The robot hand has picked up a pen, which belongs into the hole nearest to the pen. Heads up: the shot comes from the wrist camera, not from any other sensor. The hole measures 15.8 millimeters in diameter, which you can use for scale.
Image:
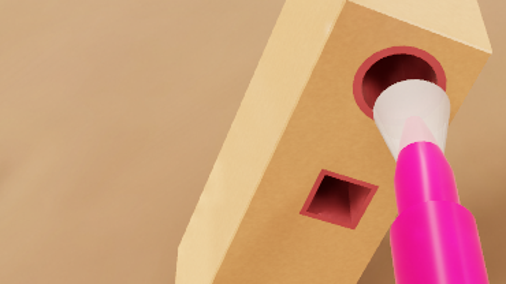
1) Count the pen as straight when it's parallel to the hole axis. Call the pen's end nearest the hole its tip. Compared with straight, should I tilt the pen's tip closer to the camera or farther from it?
Farther from the camera.

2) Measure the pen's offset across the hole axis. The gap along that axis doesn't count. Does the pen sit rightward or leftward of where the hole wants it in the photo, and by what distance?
Rightward, 2 mm

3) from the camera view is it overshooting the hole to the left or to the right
to the right

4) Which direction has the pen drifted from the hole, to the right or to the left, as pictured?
It has drifted to the right.

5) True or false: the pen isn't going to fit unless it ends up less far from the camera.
False
